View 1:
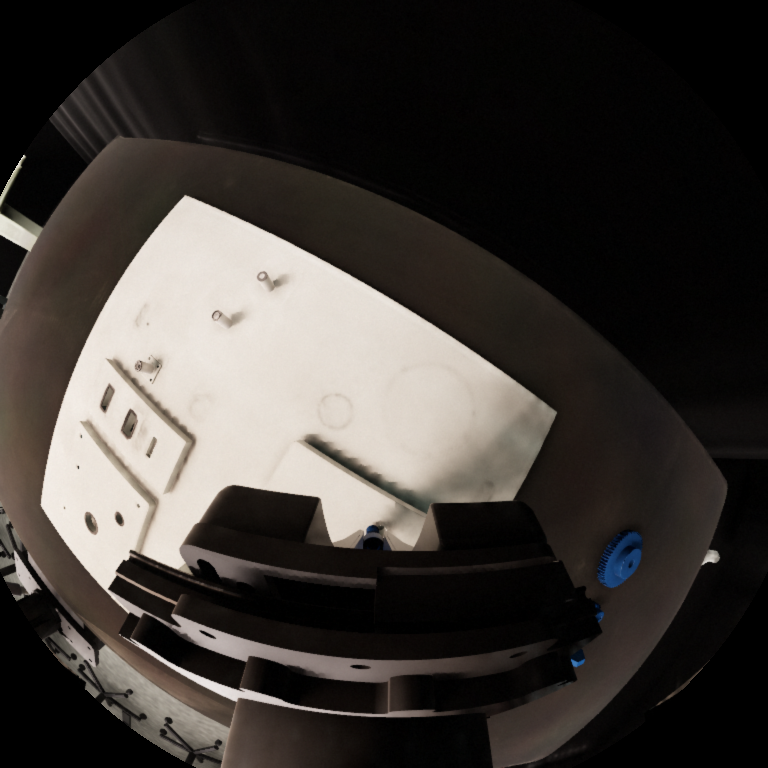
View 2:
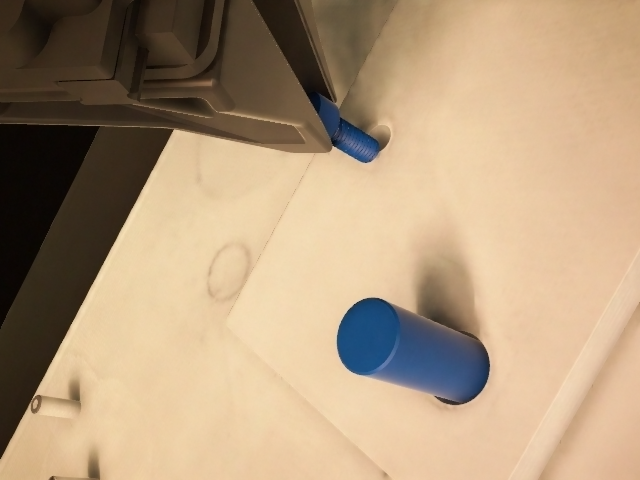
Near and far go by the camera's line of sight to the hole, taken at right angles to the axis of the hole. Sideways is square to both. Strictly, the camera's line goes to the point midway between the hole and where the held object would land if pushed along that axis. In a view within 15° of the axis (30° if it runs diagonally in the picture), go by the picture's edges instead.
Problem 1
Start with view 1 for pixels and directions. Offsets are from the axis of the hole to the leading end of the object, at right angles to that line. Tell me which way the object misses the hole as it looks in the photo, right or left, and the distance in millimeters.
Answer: Left, 4.2 millimeters
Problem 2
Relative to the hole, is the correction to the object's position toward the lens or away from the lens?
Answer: Away from the lens
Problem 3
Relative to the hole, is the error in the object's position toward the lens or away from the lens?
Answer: Toward the lens
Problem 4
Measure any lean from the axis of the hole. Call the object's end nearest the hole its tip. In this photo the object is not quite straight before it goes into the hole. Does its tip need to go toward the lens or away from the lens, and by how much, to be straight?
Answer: Toward the lens, 2°
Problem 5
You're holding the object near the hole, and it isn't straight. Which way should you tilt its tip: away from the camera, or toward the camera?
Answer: toward
